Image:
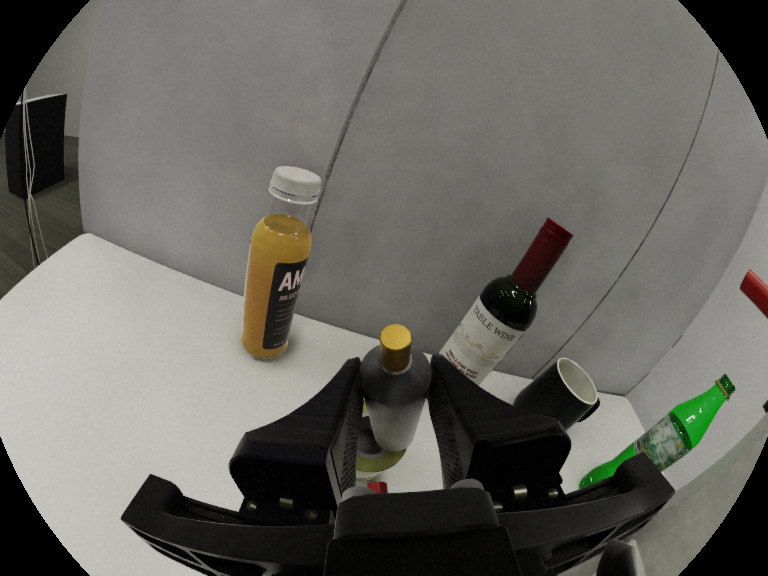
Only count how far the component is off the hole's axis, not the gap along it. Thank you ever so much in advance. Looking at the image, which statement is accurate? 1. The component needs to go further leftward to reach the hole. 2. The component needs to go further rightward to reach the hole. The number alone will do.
1

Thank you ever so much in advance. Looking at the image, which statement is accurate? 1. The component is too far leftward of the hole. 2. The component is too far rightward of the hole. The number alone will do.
2

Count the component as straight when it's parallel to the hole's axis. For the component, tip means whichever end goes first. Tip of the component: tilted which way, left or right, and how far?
12° to the right

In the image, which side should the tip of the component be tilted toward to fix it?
Left

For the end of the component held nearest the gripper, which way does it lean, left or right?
left
